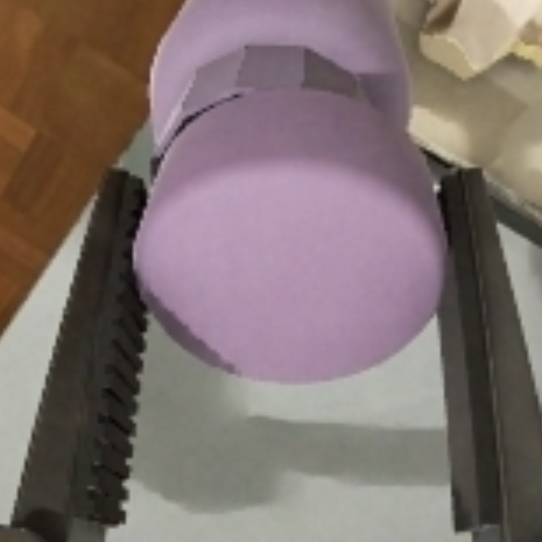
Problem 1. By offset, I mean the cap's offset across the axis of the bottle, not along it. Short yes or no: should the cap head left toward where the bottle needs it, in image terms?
Yes
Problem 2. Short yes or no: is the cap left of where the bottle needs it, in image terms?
No
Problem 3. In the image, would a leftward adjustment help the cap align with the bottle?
Yes
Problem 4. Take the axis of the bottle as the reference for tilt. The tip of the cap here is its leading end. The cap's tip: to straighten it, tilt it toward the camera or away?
Away, by 4°.
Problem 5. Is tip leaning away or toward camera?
toward
